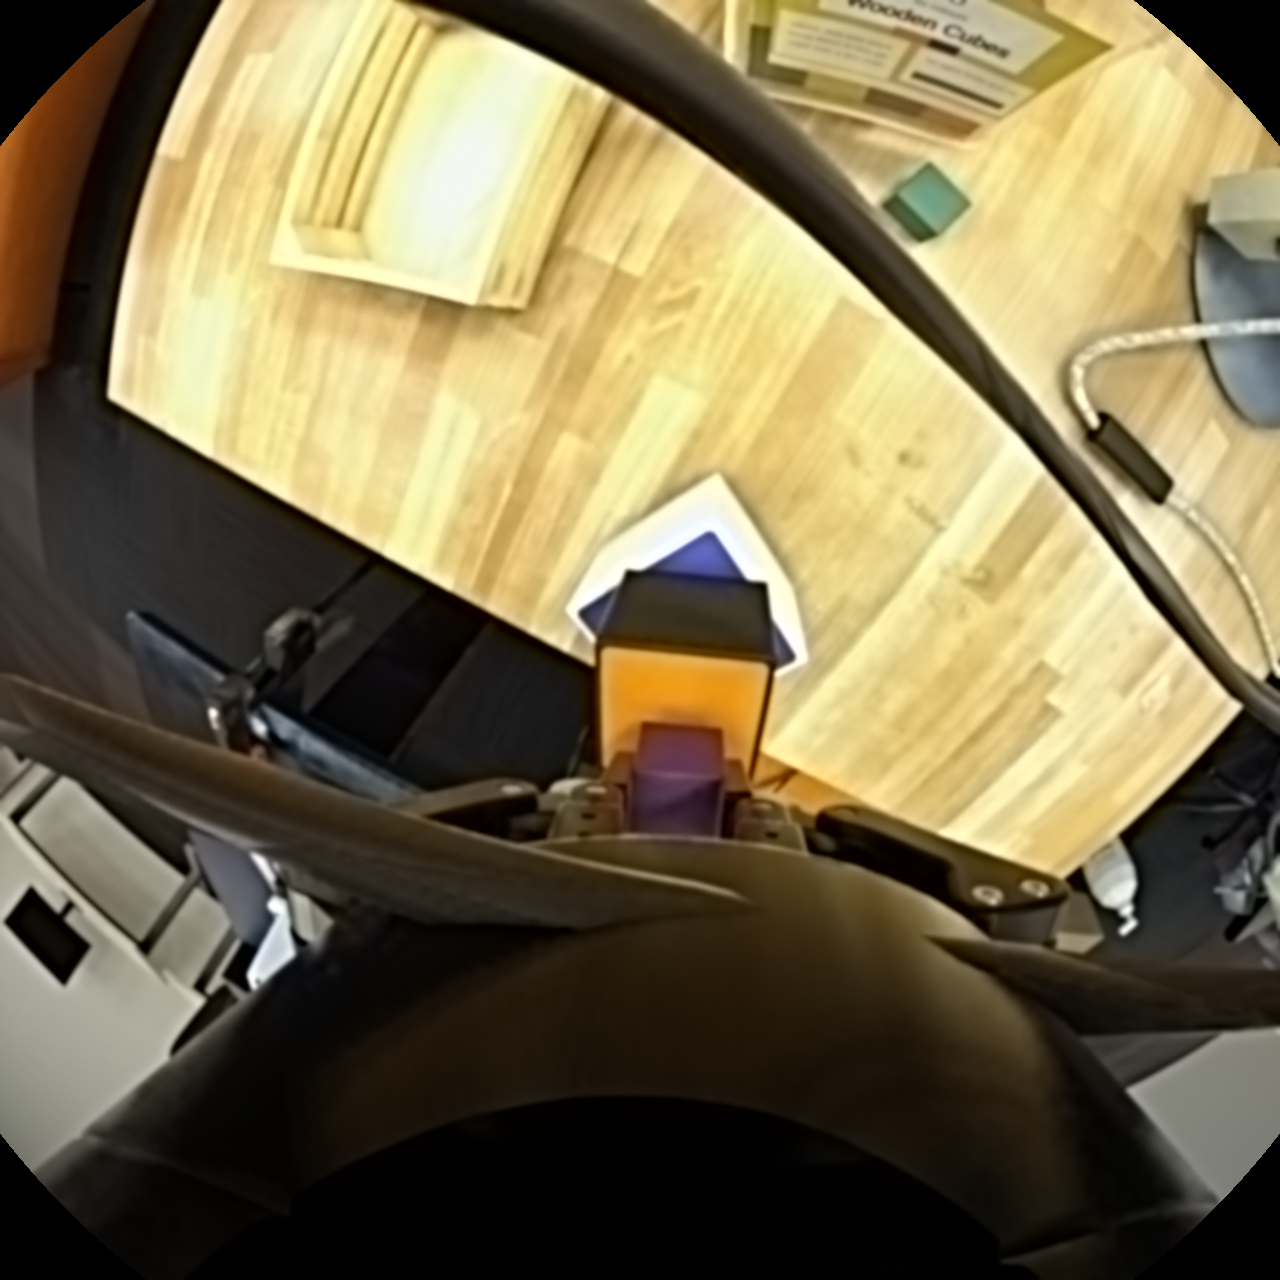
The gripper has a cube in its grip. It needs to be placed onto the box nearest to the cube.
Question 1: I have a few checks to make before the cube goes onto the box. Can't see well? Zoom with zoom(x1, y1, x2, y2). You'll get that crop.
zoom(550, 590, 850, 890)
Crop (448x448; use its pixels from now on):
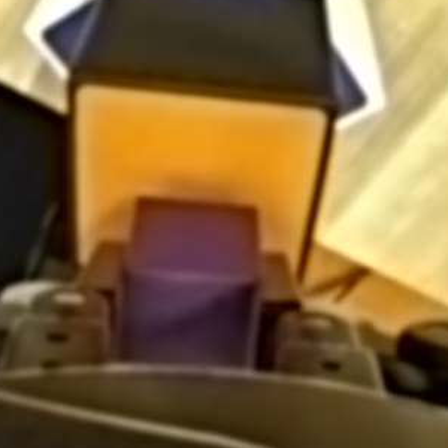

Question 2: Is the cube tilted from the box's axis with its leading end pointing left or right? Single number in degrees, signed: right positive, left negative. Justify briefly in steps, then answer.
Leading end at [191, 248]
20 mm back along its center line: [188, 309]
If it were straight, that would be at [181, 317]
The difference has a component of 6.3 px right
At about 5.24 px/mm, that's 6.3 / 5.24 = 1.2 mm
Its tail end leans asin(1.2 / 20) = 3° that way, so its leading end points left
Final answer: -3

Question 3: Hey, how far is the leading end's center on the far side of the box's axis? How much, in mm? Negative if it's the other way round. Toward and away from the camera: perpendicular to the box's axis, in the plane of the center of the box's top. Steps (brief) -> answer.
Leading end at [191, 248], box at [193, 197]
Gap along the axis ≈ 5.9 mm
Pushed straight on, it lands at [193, 229]
Its miss has a component of 32.3 px farther from the camera
Scale that way ≈ 3.59 px/mm
Offset = 32.3 / 3.59 = 9.0 mm
Final answer: 9.0

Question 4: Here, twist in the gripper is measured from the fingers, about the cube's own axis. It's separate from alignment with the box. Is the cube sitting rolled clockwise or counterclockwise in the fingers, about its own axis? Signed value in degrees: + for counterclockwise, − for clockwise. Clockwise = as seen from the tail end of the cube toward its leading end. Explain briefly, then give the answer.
Across its leading end, its midline runs from [131, 242] to [250, 253]
Square in the fingers, that would run from [131, 243] to [250, 251]
So it's rolled about 2° clockwise
Final answer: -2

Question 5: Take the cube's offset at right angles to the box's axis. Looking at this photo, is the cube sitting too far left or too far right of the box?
It's sitting too far right.

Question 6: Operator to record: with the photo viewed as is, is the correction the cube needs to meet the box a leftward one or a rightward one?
Leftward

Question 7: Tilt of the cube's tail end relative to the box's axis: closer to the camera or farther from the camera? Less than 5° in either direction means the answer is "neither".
closer

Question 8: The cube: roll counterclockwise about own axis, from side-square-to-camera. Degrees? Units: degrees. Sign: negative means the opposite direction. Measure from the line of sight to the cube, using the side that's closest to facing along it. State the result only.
-4

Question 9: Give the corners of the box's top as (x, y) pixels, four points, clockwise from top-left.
[64, 73], [342, 101], [301, 299], [69, 272]

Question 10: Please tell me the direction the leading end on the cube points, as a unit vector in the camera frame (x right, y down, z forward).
[0.08, -0.42, 0.91]

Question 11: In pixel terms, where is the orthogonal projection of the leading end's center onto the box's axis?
[190, 215]
